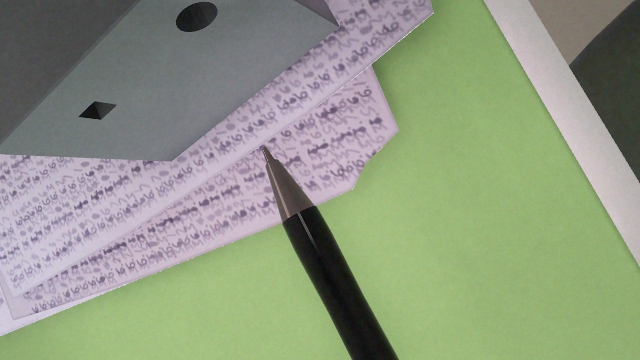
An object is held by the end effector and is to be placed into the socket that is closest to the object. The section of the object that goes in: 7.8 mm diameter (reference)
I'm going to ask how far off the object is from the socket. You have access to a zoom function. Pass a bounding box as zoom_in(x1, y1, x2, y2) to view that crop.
zoom_in(60, 0, 420, 360)
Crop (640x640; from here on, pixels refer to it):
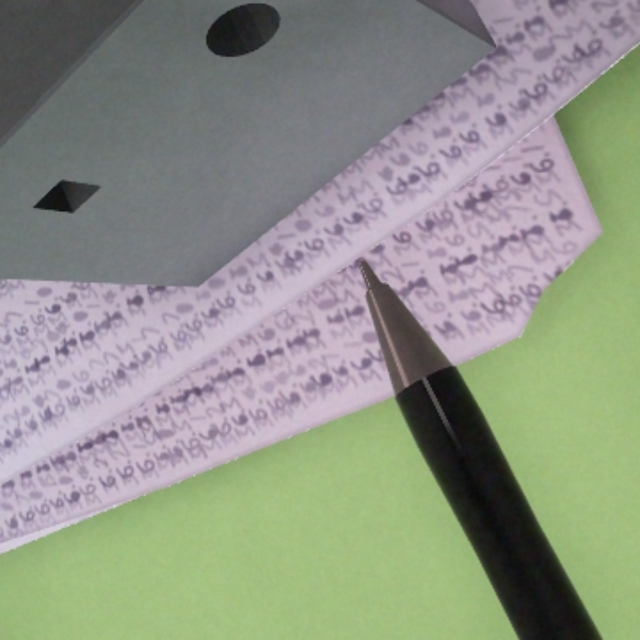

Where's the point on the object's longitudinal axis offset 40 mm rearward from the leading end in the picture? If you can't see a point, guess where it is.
(529,580)

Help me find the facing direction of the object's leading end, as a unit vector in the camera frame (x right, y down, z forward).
[-0.47, -0.86, 0.19]

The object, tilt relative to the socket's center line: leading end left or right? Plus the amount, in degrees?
left, 1°

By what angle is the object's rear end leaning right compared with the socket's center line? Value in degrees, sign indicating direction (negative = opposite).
1

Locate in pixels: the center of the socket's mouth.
(243,30)

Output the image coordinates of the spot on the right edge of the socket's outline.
(279,14)

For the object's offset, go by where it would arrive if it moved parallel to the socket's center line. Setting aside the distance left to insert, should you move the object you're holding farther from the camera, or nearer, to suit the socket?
Nearer

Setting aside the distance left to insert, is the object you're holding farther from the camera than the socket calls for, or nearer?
Farther

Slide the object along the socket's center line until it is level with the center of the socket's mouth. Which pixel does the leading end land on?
(249,39)

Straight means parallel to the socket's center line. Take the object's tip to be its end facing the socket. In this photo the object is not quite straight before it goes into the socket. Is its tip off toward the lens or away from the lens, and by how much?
Toward the lens, 2°

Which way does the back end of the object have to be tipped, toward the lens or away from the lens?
Toward the lens

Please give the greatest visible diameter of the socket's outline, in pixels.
79 px

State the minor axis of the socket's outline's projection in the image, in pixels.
48 px

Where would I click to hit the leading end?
(360,260)
